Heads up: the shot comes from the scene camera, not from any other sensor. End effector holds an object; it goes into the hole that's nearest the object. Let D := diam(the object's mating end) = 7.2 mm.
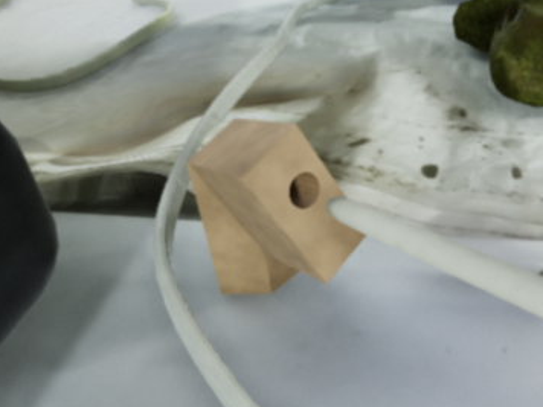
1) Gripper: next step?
Tilt the object's rear end 5° toward the top of the picture, pivoting on its leading end. Move the object 1.7 mm toward the top of the picture and 9.7 mm toward the viewer. Then push it straight in.

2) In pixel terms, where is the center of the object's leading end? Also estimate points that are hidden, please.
x=330, y=204

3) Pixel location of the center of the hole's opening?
x=304, y=190

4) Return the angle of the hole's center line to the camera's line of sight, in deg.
36

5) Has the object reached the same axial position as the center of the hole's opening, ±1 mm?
Yes

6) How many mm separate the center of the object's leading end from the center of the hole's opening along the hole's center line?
0.9 mm

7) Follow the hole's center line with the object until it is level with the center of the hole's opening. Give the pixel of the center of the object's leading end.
x=328, y=203
